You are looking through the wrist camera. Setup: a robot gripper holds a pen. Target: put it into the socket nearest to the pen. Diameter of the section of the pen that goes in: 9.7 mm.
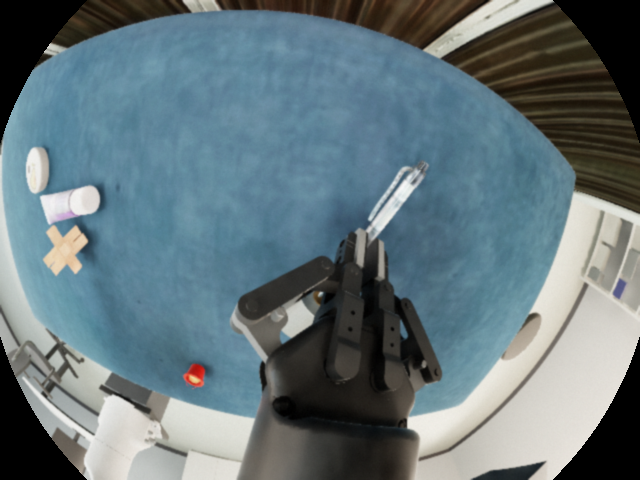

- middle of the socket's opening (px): x=320, y=298
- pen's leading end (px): x=319, y=295
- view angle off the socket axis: 51 deg
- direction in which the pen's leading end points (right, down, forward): [-0.49, 0.72, 0.49]
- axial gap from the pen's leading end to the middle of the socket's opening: 1.4 mm
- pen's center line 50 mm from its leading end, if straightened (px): x=357, y=264
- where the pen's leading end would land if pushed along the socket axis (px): x=318, y=296
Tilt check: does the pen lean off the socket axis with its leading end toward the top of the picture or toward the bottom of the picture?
down
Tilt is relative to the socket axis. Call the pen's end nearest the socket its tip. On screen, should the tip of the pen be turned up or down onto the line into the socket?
up
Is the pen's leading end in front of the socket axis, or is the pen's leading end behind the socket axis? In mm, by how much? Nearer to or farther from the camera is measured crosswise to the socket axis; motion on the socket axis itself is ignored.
in front, 0.3 mm
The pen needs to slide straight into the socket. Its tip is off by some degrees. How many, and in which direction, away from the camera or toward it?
2 degrees, away from the camera.
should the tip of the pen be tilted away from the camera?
no
